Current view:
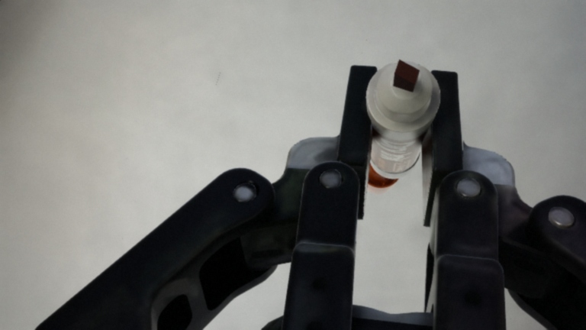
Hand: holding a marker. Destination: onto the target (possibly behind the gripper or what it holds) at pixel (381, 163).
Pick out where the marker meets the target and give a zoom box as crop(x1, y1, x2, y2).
crop(340, 100, 440, 200)
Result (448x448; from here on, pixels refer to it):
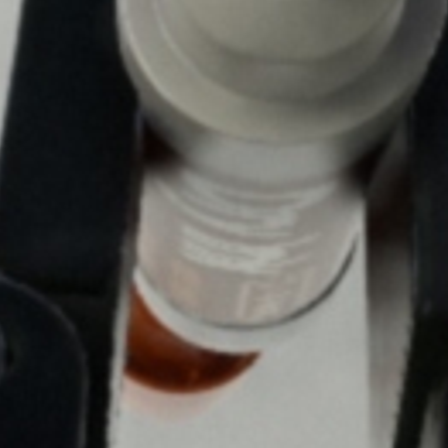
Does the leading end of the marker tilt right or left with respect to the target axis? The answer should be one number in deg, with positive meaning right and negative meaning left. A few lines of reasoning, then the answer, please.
Leading end at [237, 246]
50 mm back along its center line: [256, 134]
If it were straight, that would be at [283, 67]
The difference has a component of 29.6 px left
At about 15.3 px/mm, that's 29.6 / 15.3 = 1.9 mm
Its top leans asin(1.9 / 50) = 2° that way, so its leading end points right
=> 2
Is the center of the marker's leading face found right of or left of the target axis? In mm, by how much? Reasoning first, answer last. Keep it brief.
Leading end at [237, 246], target at [183, 284]
Gap along the axis ≈ 23.6 mm
Pushed straight on, it lands at [221, 307]
Its miss has a component of 37.1 px right
Scale that way ≈ 11.09 px/mm
Offset = 37.1 / 11.09 = 3.3 mm
=> 3.3 mm right
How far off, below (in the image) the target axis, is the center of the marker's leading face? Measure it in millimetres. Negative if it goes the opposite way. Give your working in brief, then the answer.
Leading end at [237, 246], target at [183, 284]
Gap along the axis ≈ 23.6 mm
Pushed straight on, it lands at [221, 307]
Its miss has a component of 23.8 px down in the image
Scale that way ≈ 10.73 px/mm
Offset = 23.8 / 10.73 = 2.2 mm
=> 2.2
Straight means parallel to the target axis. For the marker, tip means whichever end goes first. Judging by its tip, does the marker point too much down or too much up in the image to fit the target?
up
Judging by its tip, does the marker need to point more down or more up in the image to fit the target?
down
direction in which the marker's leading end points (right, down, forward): [0.13, 0.13, 0.98]
